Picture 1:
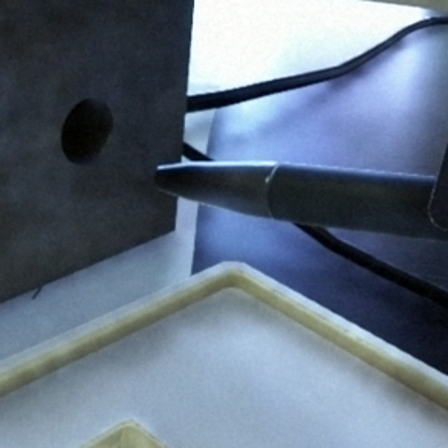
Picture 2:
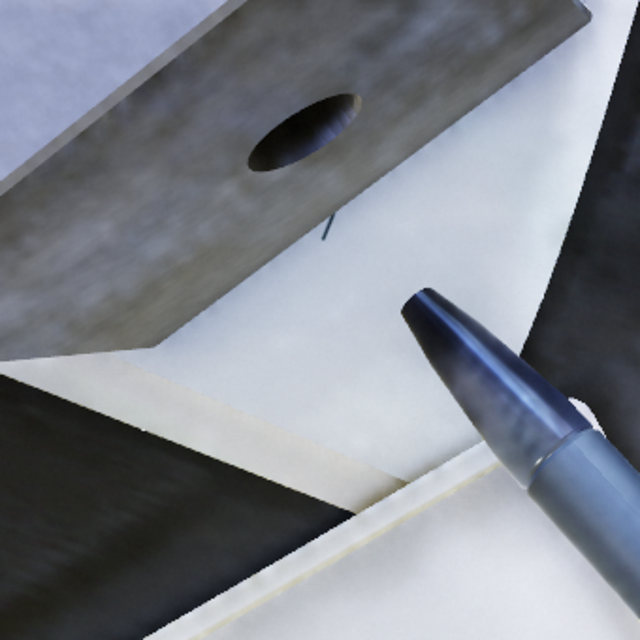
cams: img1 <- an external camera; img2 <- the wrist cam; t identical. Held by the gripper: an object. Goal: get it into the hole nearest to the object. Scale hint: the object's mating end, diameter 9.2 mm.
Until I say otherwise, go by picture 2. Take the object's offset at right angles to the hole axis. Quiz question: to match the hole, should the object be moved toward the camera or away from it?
Toward it

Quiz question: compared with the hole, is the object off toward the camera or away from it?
Away from it

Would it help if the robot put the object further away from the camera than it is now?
No

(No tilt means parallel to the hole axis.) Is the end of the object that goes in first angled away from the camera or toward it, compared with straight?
away

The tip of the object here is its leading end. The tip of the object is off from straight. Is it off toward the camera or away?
away

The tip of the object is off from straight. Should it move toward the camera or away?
toward

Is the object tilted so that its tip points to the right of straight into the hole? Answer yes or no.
no
